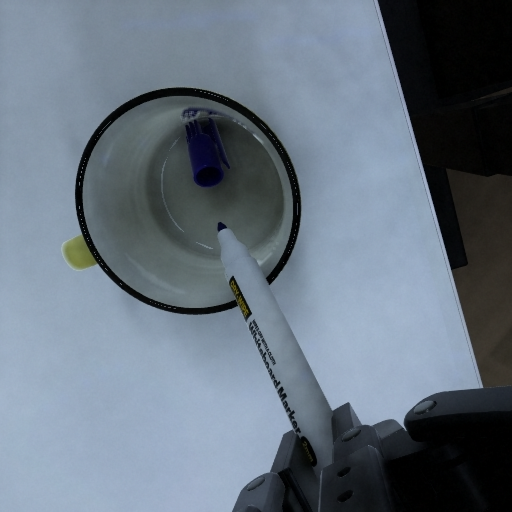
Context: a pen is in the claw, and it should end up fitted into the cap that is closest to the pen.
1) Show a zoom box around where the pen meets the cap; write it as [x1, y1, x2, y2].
[150, 120, 320, 290]
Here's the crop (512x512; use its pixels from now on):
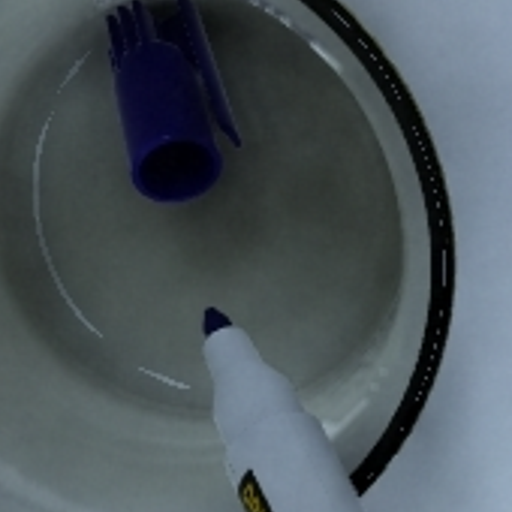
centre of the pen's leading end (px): (209, 309)
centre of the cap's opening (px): (177, 170)
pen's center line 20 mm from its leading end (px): (253, 403)
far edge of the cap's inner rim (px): (183, 197)
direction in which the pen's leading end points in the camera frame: [-0.37, -0.73, 0.57]
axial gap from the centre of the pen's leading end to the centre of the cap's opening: 33.3 mm
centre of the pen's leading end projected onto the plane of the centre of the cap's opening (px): (172, 163)
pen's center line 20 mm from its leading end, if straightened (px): (234, 411)
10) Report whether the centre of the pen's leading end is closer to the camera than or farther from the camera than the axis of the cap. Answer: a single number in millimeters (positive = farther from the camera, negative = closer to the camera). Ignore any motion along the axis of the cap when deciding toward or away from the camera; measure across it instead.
-1.9
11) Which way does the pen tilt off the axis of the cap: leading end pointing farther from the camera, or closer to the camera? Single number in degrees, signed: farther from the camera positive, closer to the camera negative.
2
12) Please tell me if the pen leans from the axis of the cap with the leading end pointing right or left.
left
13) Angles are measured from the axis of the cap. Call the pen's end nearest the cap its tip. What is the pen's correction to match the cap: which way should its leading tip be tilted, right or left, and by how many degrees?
Right, 9 degrees
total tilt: 9 degrees
